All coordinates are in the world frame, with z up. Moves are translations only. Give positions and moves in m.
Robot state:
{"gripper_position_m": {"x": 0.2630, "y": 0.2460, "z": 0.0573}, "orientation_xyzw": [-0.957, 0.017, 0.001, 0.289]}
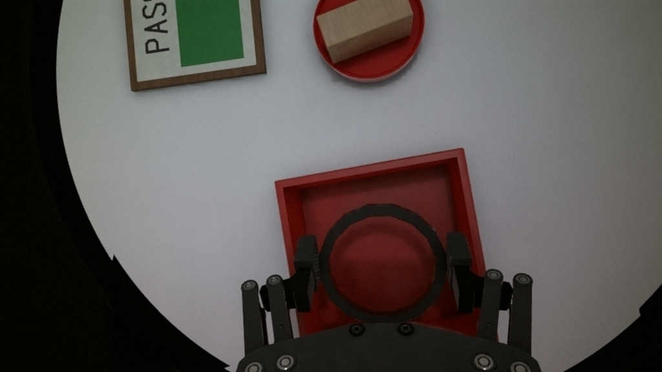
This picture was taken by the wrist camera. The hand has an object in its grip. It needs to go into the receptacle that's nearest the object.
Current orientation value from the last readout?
[-0.957, 0.017, 0.001, 0.289]

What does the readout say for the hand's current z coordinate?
0.0573 m
